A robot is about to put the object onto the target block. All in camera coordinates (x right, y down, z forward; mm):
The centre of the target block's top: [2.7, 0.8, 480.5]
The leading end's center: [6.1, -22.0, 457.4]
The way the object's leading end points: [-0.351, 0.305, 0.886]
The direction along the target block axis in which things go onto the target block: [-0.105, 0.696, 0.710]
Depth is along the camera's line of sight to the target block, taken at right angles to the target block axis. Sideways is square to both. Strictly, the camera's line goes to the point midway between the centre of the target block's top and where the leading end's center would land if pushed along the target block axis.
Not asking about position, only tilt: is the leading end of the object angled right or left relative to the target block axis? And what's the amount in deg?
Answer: Left, 18°

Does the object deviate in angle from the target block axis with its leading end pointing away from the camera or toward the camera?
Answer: Away

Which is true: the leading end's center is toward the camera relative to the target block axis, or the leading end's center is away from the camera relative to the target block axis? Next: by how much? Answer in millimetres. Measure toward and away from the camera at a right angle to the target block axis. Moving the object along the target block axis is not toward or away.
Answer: Away, 0.1 mm
